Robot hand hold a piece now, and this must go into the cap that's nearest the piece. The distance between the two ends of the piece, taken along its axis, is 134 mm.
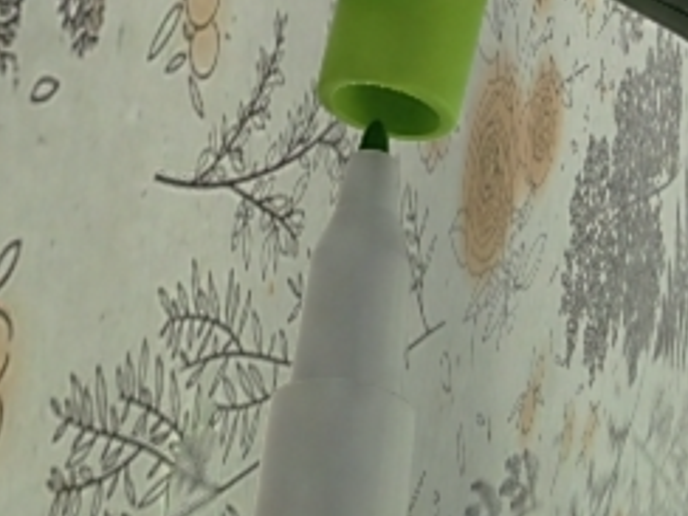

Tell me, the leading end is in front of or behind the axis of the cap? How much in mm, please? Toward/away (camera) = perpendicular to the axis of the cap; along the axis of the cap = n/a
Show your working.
Leading end at (377, 120), cap at (385, 109)
Gap along the axis ≈ 0.4 mm
Pushed straight in, it lands at (378, 115)
Its miss has a component of 7.5 px away from the viewer
Scale that way ≈ 4.89 px/mm
Offset = 7.5 / 4.89 = 1.5 mm
So: 1.5 mm behind

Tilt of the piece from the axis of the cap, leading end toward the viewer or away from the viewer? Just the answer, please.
away

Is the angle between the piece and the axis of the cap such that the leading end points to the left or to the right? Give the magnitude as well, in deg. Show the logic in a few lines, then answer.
Leading end at (377, 120)
20 mm back along its center line: (348, 361)
If it were straight, that would be at (314, 371)
The difference has a component of 30.2 px to the right
At about 14.06 px/mm, that's 30.2 / 14.06 = 2.1 mm
Its rear end leans asin(2.1 / 20) = 6° that way, so its leading end points to the left
So: 6 degrees left

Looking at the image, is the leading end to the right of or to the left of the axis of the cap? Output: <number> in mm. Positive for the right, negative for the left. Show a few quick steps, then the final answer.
Leading end at (377, 120), cap at (385, 109)
Gap along the axis ≈ 0.4 mm
Pushed straight in, it lands at (378, 115)
Its miss has a component of 5.5 px to the left
Scale that way ≈ 13.14 px/mm
Offset = 5.5 / 13.14 = 0.4 mm
So: -0.4

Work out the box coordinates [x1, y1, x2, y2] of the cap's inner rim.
[332, 84, 439, 133]

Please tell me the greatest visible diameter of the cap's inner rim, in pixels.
110

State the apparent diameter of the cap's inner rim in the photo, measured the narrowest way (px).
41

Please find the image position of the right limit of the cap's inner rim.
(439, 122)

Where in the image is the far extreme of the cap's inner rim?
(380, 129)

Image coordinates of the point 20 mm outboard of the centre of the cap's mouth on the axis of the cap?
(322, 362)
